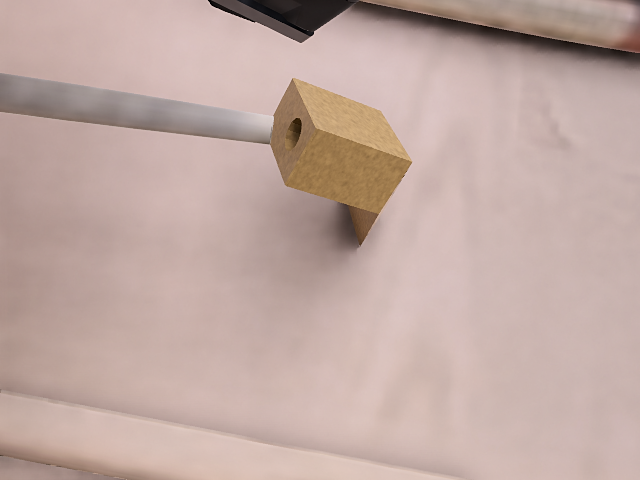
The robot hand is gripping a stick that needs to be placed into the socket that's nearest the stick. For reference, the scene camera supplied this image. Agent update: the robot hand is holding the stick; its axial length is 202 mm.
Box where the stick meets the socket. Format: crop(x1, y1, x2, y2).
crop(180, 50, 350, 220)
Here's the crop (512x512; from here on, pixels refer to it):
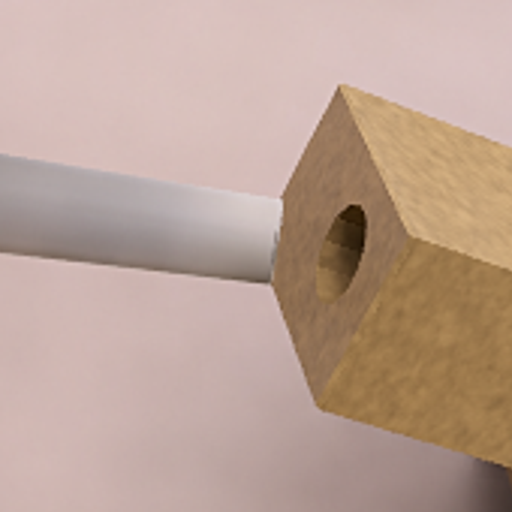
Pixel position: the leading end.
(275, 242)
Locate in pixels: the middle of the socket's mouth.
(340, 254)
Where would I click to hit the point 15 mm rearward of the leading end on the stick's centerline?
(113, 220)
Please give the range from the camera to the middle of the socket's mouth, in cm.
20.7 cm
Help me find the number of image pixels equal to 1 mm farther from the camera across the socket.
4.2
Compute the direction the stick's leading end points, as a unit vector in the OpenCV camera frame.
[0.99, 0.13, 0.02]
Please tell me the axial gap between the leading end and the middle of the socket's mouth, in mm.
6.7
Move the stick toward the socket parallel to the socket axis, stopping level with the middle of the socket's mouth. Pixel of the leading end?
(339, 264)
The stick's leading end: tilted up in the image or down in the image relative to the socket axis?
Up
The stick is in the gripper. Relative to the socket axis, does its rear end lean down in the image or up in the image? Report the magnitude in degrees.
11° down
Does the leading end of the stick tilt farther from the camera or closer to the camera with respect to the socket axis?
Closer
